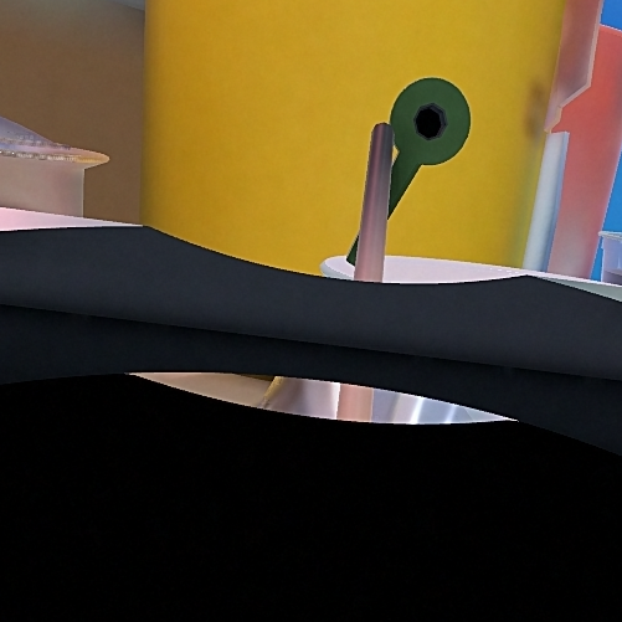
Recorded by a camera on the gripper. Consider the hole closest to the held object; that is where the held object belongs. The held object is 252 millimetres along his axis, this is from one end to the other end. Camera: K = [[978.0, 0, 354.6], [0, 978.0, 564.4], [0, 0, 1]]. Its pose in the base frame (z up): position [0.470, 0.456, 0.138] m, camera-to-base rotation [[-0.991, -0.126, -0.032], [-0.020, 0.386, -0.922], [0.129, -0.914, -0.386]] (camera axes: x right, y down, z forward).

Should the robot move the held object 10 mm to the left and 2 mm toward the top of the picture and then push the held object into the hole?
Not yet. That move goes the wrong way. Swing the held object's rear end 3° to the right and 31° toward the top of the picture, pivoting on its leading end. Move the held object 10 mm to the right and 2 mm toward the top of the picture. Then guide it straight in.
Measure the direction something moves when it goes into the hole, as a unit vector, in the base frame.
[0.00, -1.00, 0.00]
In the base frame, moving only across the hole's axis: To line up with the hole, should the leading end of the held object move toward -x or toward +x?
-x
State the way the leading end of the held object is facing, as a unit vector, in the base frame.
[0.01, -0.86, 0.51]
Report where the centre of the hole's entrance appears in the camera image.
(430, 121)
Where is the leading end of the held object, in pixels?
(383, 132)
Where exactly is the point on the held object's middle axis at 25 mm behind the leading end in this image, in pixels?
(376, 201)
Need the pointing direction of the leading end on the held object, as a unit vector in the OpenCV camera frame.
[0.07, -0.80, 0.60]
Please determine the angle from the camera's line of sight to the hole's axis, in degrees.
3
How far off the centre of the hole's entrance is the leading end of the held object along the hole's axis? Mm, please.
Can't tell exactly from nearly end-on: about 0 to 9 mm. A side view would settle it.
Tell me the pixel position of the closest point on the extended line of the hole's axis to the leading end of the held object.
(431, 121)
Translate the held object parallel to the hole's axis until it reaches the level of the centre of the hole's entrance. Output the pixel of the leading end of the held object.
(382, 133)
